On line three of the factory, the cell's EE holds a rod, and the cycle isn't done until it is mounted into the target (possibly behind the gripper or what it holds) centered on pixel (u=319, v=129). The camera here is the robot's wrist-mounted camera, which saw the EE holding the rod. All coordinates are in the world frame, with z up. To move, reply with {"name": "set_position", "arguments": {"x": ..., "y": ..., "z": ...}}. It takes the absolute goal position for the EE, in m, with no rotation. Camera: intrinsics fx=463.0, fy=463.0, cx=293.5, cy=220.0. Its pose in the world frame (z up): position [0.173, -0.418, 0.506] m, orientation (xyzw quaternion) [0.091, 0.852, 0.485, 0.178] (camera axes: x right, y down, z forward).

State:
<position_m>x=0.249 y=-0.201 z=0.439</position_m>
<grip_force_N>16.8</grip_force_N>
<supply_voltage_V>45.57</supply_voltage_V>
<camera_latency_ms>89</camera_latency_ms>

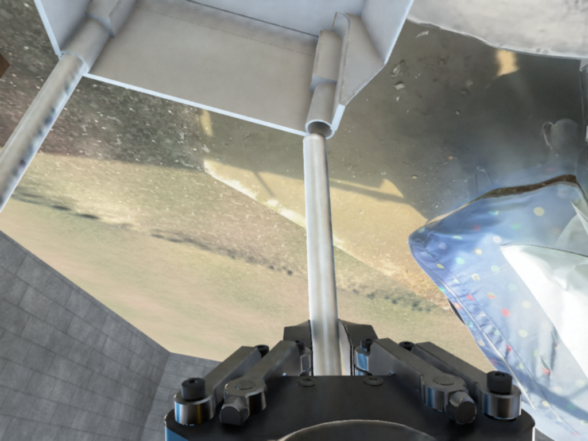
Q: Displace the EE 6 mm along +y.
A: {"name": "set_position", "arguments": {"x": 0.249, "y": -0.195, "z": 0.439}}
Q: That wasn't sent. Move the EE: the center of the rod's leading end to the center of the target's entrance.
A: {"name": "set_position", "arguments": {"x": 0.245, "y": -0.206, "z": 0.435}}
